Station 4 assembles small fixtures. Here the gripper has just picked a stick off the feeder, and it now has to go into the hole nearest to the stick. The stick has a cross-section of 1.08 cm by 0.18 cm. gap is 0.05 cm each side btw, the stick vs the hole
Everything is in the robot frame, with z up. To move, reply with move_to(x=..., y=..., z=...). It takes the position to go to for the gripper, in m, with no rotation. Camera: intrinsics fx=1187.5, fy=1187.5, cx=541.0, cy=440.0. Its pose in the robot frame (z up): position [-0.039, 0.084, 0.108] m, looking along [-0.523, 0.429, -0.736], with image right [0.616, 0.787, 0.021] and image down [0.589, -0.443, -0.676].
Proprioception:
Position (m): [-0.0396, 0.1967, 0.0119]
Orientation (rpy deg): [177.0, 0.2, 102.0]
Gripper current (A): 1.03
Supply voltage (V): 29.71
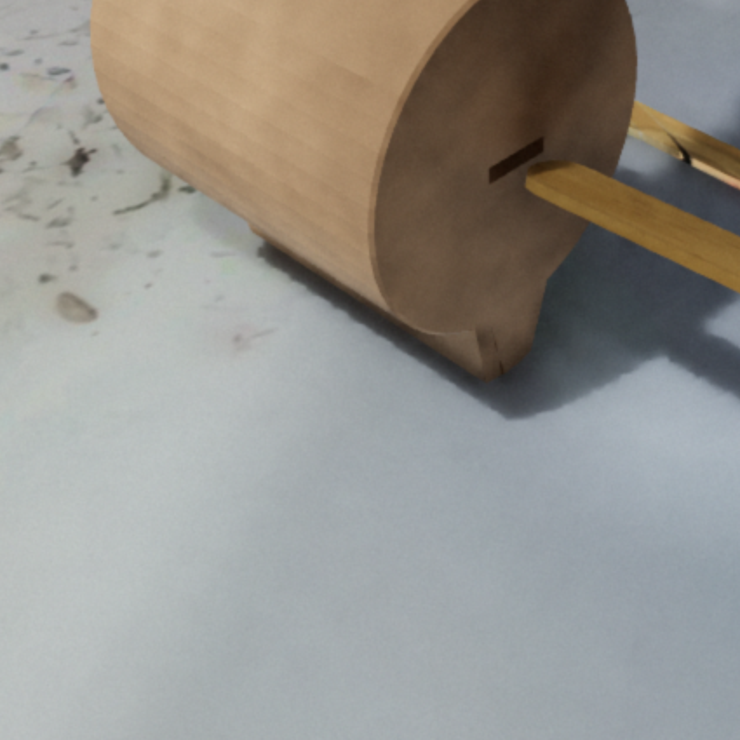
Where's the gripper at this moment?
[-0.0396, 0.1967, 0.0119]
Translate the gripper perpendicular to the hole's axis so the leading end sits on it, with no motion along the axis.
move_to(x=-0.0395, y=0.1963, z=0.0121)
